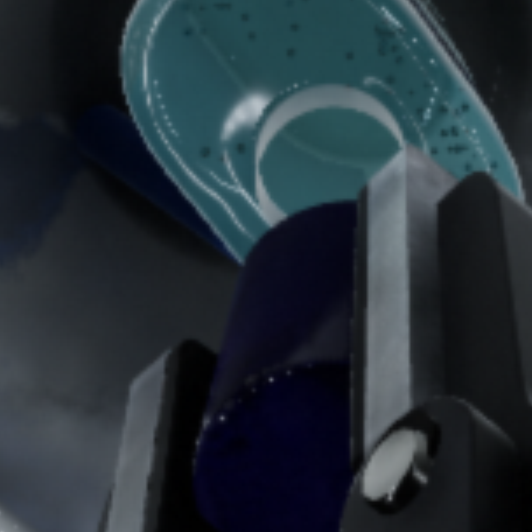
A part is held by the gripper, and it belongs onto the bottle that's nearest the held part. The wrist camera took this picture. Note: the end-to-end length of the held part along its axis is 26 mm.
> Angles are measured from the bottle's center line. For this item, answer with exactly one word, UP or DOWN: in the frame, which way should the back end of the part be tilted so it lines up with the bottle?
UP
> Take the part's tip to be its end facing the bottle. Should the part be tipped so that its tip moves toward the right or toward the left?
Its tip should move toward the left.
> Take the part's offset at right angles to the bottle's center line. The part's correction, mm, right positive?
-1.5 mm
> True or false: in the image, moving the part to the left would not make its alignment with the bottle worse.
True
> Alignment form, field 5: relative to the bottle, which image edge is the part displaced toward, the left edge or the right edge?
Right edge
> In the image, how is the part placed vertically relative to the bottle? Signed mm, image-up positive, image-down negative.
-8.5 mm
